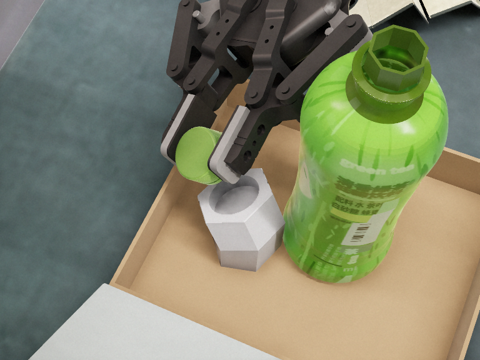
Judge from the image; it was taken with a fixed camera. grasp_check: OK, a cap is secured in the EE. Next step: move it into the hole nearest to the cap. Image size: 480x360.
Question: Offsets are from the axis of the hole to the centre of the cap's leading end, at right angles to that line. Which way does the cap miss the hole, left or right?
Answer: left

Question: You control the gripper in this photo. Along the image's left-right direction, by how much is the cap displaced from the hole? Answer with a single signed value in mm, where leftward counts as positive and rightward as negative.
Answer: +2 mm

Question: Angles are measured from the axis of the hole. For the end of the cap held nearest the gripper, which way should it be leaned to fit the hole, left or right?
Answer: right

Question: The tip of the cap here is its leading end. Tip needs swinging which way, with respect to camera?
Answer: Toward the camera.

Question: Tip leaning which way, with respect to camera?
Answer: Away from the camera.

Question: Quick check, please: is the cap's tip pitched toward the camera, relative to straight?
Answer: No
